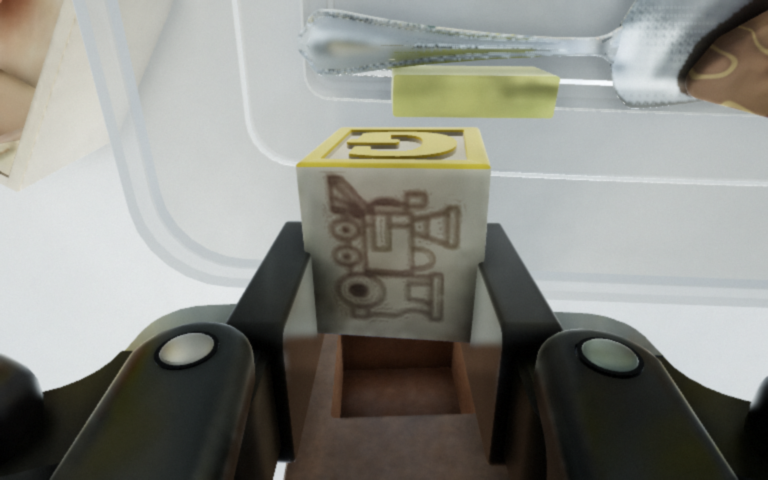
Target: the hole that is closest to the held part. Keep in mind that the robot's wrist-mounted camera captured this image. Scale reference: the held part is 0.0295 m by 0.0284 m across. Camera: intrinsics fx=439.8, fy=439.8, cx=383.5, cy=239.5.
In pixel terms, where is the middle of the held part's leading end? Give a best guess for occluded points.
[401, 294]
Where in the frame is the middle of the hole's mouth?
[401, 358]
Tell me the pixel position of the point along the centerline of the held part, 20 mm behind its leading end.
[401, 199]
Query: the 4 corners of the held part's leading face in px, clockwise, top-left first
[347, 258], [470, 263], [478, 345], [312, 334]
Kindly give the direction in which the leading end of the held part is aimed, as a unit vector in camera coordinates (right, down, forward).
[0.02, 0.91, 0.42]
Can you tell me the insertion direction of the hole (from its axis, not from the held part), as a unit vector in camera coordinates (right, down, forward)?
[0.01, 0.88, 0.48]
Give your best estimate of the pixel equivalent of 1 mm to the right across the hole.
4.5
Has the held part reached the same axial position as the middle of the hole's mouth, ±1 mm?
No
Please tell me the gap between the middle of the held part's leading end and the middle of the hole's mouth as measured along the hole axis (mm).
18
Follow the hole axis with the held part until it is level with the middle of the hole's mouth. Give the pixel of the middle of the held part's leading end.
[400, 360]
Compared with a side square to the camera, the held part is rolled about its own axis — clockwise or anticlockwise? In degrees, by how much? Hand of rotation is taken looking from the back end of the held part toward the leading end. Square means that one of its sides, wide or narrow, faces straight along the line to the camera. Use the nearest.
6° clockwise
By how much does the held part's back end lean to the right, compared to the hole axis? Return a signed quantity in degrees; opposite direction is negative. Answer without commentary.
-1
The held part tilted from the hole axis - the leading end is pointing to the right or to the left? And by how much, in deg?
1° right
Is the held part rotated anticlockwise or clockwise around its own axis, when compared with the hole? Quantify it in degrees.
10° clockwise
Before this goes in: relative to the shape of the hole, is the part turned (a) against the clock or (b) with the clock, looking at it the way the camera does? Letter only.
b
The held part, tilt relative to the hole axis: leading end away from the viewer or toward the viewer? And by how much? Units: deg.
4° toward
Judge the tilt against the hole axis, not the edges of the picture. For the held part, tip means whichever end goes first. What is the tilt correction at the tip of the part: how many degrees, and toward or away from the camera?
4° away from the camera
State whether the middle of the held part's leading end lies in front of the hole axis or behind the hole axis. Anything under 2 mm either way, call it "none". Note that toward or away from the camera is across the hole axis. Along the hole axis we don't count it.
none
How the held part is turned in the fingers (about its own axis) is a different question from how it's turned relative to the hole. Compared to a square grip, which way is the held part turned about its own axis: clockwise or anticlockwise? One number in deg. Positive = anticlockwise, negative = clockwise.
-7
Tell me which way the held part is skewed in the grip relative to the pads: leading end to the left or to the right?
Right
